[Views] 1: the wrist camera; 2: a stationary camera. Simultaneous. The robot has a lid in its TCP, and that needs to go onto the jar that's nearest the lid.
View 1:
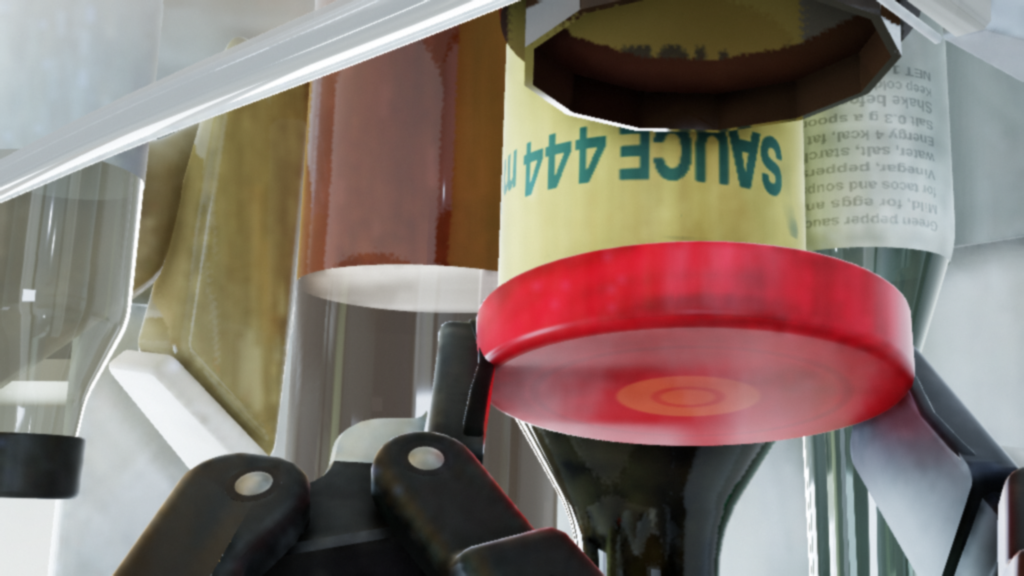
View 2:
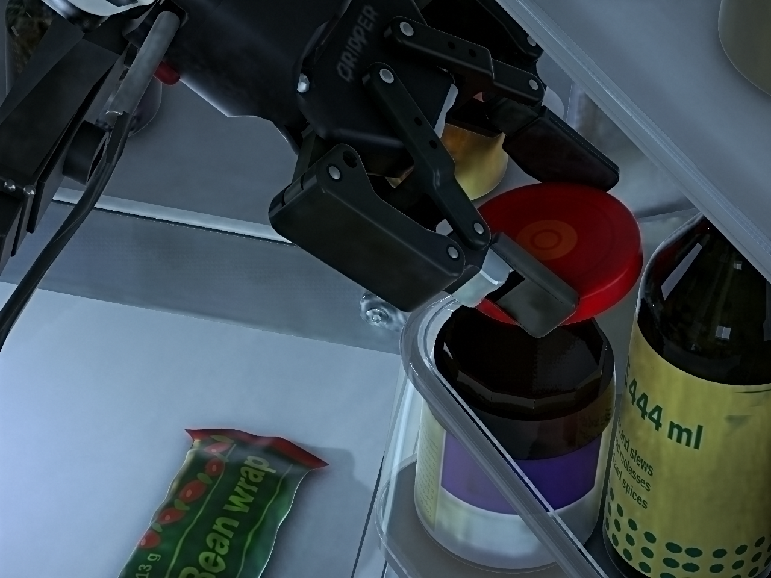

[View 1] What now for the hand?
Tilt the lid's tail end 11.9° to the far side, pivoting on its leading end. Move the lid 3.0 mm right and 3.6 mm to the near side. Then guide it straight on.
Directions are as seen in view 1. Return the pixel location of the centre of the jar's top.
[704, 73]
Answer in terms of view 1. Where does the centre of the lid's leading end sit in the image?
[686, 327]
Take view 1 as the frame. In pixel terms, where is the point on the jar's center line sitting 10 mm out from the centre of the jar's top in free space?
[704, 135]
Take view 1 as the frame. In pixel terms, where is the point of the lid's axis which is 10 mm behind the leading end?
[687, 390]
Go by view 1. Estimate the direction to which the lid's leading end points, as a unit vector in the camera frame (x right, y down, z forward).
[0.04, -0.93, 0.38]
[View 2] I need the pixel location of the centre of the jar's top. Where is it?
[526, 340]
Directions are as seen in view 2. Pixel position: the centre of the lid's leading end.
[549, 264]
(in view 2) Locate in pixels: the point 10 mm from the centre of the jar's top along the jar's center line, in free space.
[529, 320]
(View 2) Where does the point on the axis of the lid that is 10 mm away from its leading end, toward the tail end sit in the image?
[546, 242]
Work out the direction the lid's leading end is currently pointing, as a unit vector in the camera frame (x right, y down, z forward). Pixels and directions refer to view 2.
[0.13, 0.74, 0.66]
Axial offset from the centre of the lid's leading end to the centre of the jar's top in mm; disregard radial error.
39.3 mm
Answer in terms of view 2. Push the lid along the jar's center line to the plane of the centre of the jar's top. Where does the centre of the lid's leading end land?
[536, 347]
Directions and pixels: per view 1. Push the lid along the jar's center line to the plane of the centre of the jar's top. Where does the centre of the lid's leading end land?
[684, 82]
